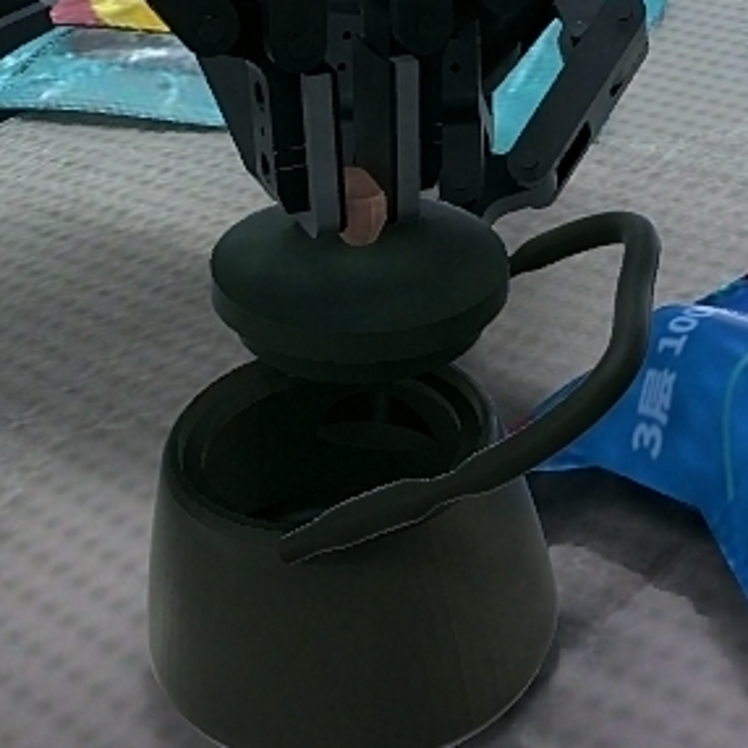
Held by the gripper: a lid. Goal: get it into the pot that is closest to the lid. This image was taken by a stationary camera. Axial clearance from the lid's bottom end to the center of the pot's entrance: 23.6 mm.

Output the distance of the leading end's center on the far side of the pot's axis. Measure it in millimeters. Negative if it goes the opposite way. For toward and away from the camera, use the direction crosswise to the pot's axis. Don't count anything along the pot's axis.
+8
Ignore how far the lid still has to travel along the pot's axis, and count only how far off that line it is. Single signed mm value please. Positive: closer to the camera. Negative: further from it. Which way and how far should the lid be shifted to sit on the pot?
8
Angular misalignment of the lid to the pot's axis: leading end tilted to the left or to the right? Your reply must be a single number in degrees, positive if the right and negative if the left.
-5
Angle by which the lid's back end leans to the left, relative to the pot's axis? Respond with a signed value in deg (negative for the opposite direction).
-5
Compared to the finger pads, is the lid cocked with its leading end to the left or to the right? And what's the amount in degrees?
0 degrees
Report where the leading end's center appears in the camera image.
(360, 314)
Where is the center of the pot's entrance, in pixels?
(330, 427)
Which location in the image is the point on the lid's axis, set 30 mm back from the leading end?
(358, 194)
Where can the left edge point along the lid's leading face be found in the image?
(234, 321)
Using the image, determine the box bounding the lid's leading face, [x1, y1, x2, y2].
[234, 255, 485, 383]
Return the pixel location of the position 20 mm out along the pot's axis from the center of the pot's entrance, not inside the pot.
(320, 353)
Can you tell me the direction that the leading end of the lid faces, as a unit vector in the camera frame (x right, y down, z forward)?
[0.00, 0.88, 0.48]
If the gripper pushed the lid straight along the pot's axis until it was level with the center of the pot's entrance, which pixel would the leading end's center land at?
(370, 401)
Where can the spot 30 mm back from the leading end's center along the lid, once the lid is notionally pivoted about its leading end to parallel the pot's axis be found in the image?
(347, 196)
